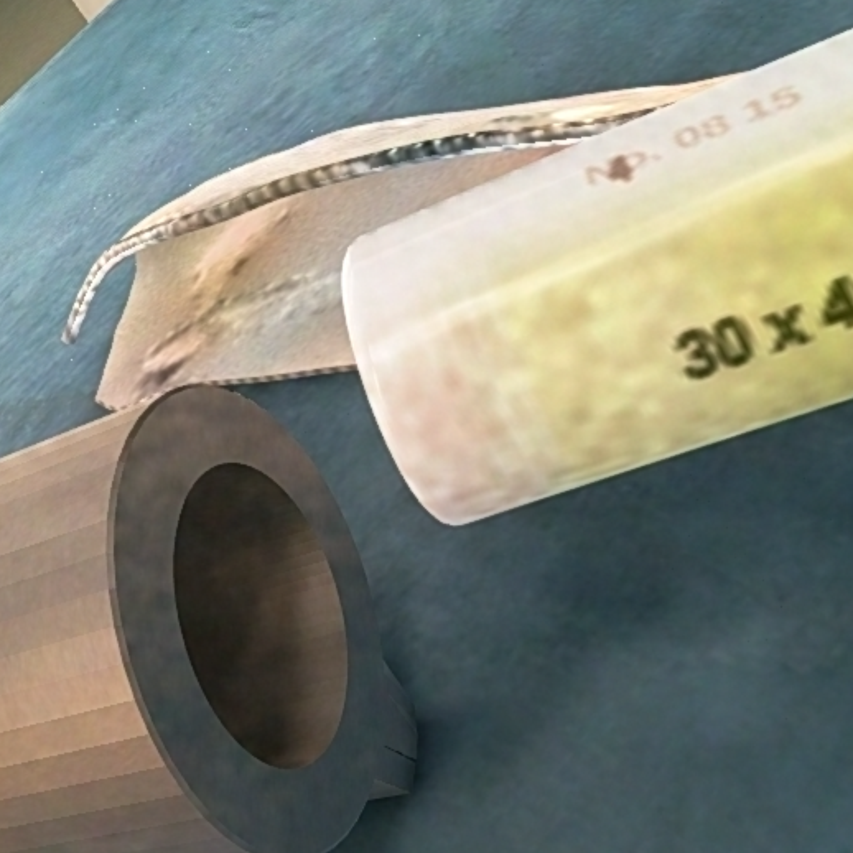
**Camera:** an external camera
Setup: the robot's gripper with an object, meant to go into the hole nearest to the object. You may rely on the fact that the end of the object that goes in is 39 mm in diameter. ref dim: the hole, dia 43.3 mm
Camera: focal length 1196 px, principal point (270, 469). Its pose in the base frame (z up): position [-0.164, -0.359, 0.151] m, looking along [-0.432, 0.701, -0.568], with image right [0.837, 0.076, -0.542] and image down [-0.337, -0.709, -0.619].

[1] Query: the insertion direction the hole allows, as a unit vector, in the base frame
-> [-1.00, 0.07, 0.00]
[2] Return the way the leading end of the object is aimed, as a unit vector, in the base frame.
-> [-0.99, -0.05, 0.10]
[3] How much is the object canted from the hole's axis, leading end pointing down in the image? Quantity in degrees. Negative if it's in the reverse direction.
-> 1
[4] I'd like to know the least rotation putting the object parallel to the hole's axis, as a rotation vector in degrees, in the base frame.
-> [0, -5, -7]
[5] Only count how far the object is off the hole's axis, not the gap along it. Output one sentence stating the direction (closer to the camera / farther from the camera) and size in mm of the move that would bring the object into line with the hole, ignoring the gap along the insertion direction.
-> Move it 1.8 mm farther from the camera.
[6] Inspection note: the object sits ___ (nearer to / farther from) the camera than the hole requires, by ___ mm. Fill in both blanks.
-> Nearer to, 1.8 mm
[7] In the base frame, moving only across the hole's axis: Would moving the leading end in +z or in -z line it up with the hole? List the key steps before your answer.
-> Move down in the image ≈ 23.3 mm, along [-0.05, -0.68, -0.73]
Move away from the camera ≈ 1.8 mm, along [0.05, 0.73, -0.69]
z: 23.3 × -0.73 + 1.8 × -0.69 = -18.3 mm
=> -z
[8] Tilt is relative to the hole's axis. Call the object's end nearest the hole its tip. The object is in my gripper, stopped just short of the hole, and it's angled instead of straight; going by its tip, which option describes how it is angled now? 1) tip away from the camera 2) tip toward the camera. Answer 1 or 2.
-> 2
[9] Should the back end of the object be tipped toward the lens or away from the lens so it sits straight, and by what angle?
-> Toward the lens, 9°
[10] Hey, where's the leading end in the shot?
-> (398, 385)
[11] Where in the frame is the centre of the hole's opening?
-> (268, 611)
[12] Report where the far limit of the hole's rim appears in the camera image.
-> (334, 581)
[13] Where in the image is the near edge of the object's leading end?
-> (358, 385)
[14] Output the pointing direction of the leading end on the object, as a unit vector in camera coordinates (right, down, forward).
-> [-0.89, 0.31, 0.34]
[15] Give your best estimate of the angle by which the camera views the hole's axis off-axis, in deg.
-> 59°
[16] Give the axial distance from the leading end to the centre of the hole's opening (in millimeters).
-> 29.5 mm
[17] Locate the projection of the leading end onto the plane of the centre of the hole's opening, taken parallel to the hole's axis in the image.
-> (211, 452)
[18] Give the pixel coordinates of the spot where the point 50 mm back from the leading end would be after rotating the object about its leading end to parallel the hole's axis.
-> (811, 237)
